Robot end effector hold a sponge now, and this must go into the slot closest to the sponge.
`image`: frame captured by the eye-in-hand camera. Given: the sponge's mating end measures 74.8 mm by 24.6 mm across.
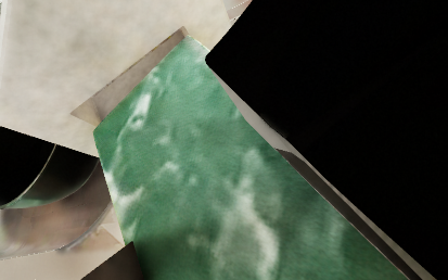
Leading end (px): [151, 93]
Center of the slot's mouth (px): [138, 82]
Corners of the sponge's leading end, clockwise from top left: [186, 32], [208, 59], [123, 142], [90, 129]
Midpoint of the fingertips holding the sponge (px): [204, 197]
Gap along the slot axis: 6 mm
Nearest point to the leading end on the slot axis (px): [142, 90]
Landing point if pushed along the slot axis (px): [147, 86]

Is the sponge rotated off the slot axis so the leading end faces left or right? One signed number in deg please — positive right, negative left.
-3

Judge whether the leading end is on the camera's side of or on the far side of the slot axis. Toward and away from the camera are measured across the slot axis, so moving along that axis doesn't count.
Far side

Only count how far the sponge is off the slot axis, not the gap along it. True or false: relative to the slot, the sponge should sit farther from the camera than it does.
False

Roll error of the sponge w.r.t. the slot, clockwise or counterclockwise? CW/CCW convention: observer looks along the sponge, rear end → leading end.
Counterclockwise

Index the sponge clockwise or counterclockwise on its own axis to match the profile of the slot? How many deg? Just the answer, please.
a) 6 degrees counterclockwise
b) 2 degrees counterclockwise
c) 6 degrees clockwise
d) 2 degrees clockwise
c

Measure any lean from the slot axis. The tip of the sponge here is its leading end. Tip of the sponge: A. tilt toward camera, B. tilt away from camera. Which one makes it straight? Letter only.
A

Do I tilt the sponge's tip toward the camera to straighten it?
Yes.
